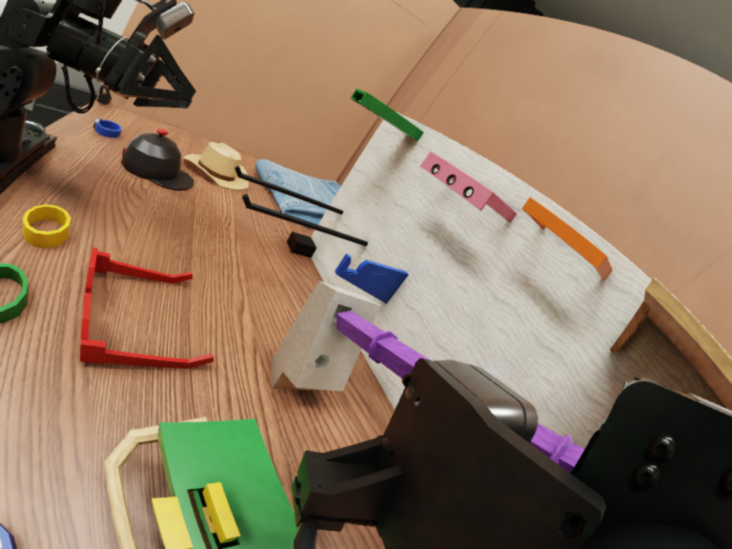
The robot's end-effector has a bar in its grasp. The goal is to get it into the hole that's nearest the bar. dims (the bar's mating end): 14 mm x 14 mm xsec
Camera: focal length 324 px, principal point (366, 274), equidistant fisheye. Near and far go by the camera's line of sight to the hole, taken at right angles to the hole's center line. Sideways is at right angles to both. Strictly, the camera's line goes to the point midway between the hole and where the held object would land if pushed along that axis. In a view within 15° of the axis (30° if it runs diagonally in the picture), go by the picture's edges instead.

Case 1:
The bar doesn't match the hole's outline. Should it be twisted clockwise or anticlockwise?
clockwise
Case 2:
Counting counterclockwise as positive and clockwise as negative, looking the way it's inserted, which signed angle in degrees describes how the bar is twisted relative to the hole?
26°
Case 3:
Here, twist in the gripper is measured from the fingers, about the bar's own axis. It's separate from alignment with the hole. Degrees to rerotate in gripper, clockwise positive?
+22°
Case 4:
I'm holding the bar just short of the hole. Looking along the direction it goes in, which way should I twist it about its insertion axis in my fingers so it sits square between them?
Clockwise
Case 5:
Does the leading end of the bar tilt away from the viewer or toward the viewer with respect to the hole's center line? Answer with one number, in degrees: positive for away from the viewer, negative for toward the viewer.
4
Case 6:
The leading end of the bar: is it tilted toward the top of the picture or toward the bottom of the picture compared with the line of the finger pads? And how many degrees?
0 deg
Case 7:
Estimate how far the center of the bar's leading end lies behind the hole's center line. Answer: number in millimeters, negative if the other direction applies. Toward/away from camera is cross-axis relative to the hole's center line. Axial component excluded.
2.3
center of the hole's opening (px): (341, 314)
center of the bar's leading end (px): (344, 319)
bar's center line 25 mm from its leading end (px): (360, 331)
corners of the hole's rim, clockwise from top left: (338, 304), (352, 308), (345, 324), (331, 321)
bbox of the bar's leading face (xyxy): [336, 310, 351, 329]
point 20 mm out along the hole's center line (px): (355, 323)
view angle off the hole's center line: 40 deg
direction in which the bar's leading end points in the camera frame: [-0.55, -0.24, 0.80]
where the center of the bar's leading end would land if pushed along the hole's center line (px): (341, 318)
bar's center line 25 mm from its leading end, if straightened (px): (361, 331)
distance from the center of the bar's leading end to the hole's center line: 3.4 mm
